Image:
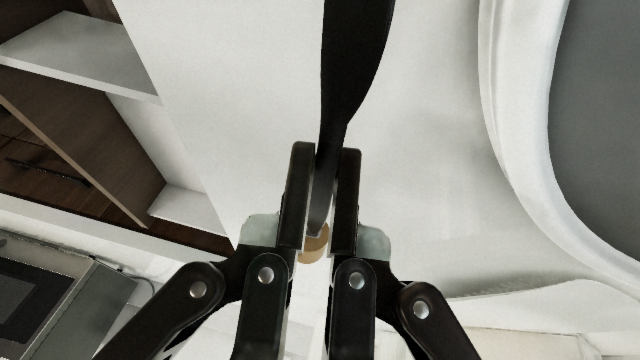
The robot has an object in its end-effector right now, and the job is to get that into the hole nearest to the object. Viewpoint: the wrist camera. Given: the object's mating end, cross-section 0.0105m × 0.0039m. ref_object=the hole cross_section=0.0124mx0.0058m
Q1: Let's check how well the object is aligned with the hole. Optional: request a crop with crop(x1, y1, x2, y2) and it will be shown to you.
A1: crop(250, 190, 350, 290)
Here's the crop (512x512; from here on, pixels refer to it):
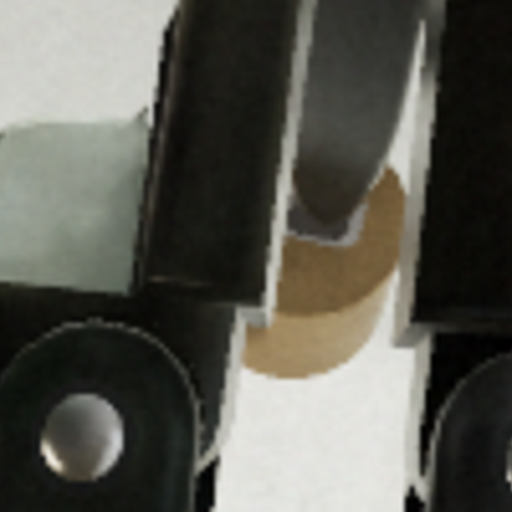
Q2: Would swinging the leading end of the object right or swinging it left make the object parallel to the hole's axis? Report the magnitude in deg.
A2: 1° left
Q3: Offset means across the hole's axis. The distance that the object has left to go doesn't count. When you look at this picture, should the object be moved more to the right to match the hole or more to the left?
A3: left
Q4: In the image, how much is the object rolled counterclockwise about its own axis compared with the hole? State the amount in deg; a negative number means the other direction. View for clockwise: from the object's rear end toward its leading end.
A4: -1
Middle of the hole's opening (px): (302, 212)
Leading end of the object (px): (325, 213)
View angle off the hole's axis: 23°
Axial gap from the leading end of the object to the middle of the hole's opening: 1.6 mm
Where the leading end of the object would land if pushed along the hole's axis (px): (324, 217)
